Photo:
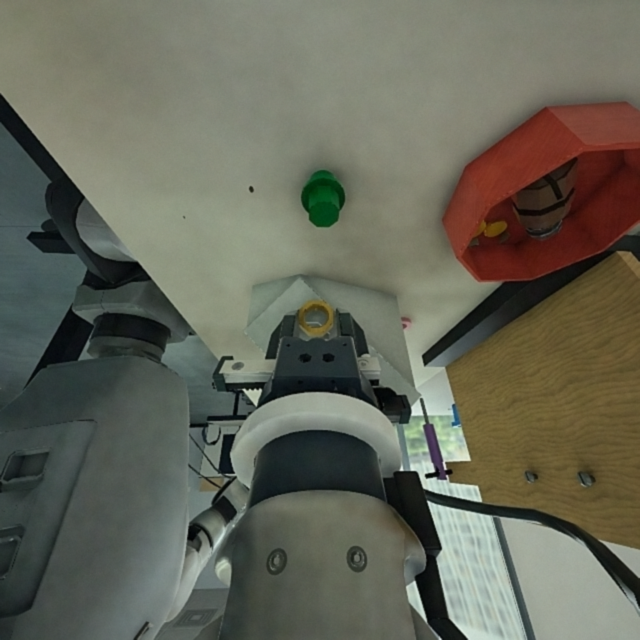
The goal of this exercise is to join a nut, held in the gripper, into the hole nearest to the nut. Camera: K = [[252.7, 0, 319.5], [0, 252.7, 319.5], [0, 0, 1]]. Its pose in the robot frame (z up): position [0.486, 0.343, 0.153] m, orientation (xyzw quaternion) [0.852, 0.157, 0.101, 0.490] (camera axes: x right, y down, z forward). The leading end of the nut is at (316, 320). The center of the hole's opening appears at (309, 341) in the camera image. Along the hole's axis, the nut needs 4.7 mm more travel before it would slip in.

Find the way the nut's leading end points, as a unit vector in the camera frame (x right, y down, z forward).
[0.01, 0.39, 0.92]
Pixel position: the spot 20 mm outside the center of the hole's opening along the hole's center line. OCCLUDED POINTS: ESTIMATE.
(309, 340)
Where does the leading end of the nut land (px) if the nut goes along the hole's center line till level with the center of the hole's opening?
(316, 321)
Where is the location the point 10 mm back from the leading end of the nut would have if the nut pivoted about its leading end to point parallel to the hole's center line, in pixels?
(316, 318)
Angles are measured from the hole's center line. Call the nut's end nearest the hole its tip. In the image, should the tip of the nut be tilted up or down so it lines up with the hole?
up
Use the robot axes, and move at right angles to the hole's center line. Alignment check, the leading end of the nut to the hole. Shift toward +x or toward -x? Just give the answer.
-x
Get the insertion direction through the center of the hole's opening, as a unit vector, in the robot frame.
[0.33, -0.87, -0.36]
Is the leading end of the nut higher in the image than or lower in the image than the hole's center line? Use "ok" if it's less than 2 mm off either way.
Higher
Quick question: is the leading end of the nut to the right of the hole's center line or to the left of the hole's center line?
Right
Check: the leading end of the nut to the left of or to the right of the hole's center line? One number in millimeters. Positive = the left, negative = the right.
-5.1
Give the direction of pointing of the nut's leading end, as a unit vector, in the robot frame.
[0.38, -0.92, -0.12]
